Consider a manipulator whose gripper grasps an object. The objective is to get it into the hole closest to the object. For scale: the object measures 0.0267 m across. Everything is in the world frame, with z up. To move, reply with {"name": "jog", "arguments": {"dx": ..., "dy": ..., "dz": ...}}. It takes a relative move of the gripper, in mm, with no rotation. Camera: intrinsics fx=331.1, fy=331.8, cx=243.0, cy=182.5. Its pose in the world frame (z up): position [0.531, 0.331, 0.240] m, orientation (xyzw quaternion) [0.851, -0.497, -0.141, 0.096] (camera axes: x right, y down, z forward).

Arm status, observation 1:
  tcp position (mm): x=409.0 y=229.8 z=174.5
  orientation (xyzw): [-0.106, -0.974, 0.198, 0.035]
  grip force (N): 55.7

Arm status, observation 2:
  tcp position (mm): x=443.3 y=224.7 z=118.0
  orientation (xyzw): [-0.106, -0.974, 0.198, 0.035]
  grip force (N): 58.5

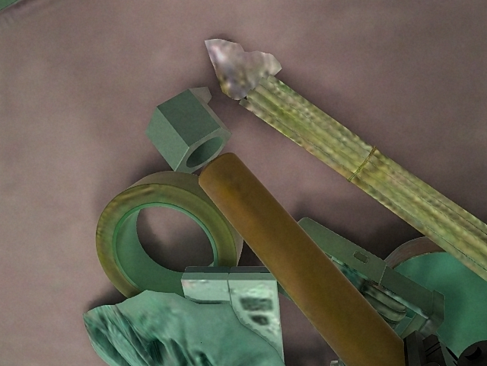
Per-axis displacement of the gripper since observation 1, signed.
x=34.3 y=-5.1 z=-56.5
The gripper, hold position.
{"name": "jog", "arguments": {"dx": 0.0, "dy": 0.0, "dz": 0.0}}
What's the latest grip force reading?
58.5 N
